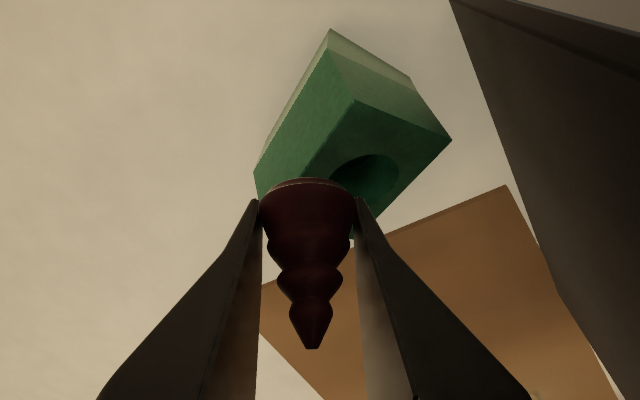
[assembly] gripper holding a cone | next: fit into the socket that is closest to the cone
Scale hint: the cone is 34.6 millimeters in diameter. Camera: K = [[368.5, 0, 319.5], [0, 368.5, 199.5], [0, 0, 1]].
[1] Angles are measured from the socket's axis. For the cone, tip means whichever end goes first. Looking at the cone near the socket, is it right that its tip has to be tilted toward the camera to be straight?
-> No

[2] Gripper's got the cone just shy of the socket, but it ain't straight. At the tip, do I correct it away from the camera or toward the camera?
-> Away

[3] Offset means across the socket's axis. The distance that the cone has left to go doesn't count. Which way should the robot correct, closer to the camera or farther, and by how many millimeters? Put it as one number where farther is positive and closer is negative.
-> +31 mm

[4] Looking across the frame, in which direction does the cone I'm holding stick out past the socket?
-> To the left.

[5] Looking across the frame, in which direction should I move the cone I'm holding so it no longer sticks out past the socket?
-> To the right.

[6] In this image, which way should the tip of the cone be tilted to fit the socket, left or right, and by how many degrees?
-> Left, 15 degrees
